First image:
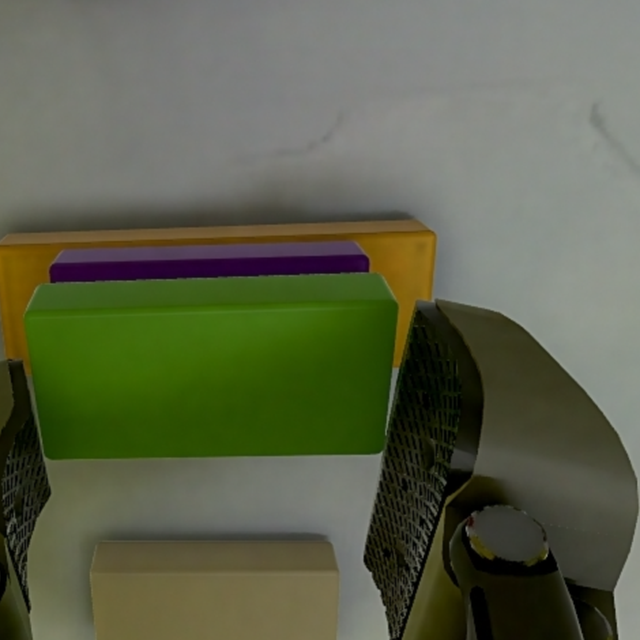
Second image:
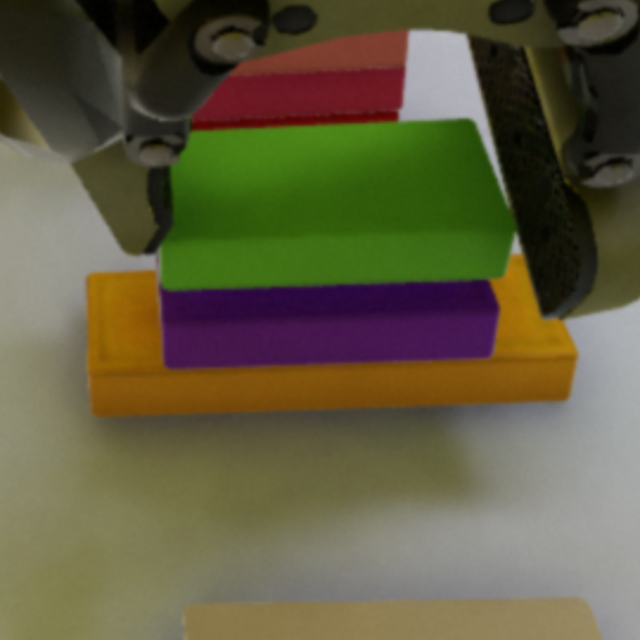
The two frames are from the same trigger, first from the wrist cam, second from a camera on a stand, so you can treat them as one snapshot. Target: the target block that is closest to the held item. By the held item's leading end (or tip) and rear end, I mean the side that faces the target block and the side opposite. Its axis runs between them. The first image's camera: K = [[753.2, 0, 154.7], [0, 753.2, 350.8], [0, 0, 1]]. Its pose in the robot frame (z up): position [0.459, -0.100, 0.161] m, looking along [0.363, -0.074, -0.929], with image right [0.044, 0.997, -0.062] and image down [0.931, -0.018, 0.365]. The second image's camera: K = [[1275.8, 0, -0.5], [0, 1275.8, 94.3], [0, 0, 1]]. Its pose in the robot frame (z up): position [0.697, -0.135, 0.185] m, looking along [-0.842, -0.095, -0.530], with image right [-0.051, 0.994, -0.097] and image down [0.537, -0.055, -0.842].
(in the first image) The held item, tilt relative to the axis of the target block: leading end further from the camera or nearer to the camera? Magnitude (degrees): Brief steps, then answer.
If it were straight, the held item would be seen about 21° from end-on
It's seen about 28° from end-on
Its rear end leans 28 - 21 = 7° further from the camera, so its leading end points nearer to the camera
Answer: 7° nearer
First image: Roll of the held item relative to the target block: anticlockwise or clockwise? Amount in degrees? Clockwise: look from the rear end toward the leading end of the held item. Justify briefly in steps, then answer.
Across its leading end, its midline runs from (45, 355) to (376, 346)
Matched to the target block, that would run from (45, 355) to (376, 347)
So it's rolled about 0°
Answer: 0°
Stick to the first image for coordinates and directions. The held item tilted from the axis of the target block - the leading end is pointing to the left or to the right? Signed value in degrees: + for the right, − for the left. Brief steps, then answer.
Leading end at (208, 351)
10 mm back along its center line: (209, 379)
If it were straight, that would be at (208, 372)
The difference has a component of 0.7 px to the right
At about 5.93 px/mm, that's 0.7 / 5.93 = 0.1 mm
Its rear end leans asin(0.1 / 10) = 1° that way, so its leading end points to the left
Answer: -1
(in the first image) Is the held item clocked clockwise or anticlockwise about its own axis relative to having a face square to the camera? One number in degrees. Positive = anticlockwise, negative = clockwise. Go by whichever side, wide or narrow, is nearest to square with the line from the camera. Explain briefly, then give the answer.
Across its leading end, its midline runs from (45, 355) to (376, 346)
Square to the camera, that would run from (45, 357) to (376, 345)
So it's rolled about 1° clockwise
Answer: -1
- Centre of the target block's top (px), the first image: (208, 334)
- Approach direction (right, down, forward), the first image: [0.06, -0.37, 0.93]
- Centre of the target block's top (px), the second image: (317, 261)
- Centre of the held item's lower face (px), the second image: (318, 227)
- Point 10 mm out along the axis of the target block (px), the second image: (319, 219)
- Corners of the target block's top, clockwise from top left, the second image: (152, 219), (461, 205), (504, 309), (160, 322)
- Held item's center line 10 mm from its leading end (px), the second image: (322, 188)
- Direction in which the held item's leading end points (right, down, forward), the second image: [0.09, 0.77, 0.63]
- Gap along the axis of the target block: 8.2 mm
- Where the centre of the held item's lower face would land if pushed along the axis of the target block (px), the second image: (317, 262)
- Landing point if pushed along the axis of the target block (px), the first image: (208, 335)
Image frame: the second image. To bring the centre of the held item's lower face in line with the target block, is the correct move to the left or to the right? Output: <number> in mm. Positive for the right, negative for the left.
0.0
